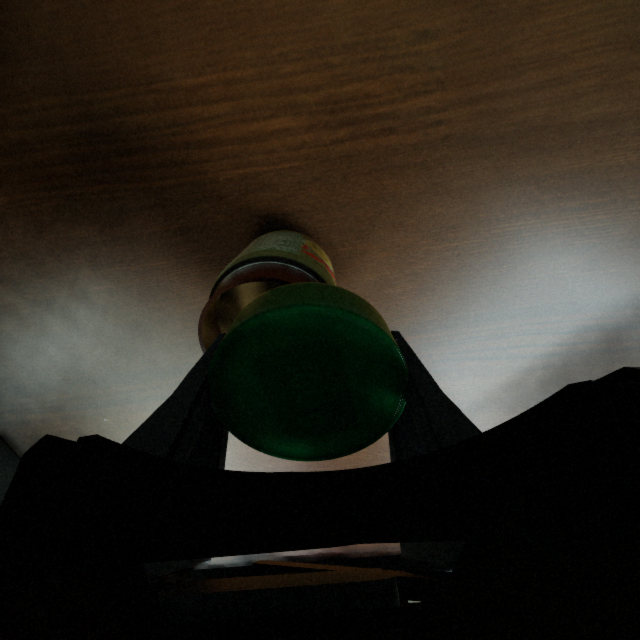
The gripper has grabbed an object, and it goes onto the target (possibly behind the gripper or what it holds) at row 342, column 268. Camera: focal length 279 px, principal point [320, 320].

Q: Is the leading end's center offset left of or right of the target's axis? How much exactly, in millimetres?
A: 18 mm right

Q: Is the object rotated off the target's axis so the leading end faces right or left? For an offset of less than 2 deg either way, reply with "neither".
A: neither

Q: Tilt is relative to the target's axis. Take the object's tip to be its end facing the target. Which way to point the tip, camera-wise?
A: Toward the camera.

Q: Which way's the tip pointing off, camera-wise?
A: Away from the camera.
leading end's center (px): [310, 361]
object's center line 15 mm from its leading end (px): [309, 386]
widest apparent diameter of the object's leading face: 169 px
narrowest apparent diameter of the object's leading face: 139 px
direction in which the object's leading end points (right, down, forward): [-0.01, -0.46, 0.89]
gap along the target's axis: 11 mm
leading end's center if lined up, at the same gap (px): [263, 358]
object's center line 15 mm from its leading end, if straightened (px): [308, 387]
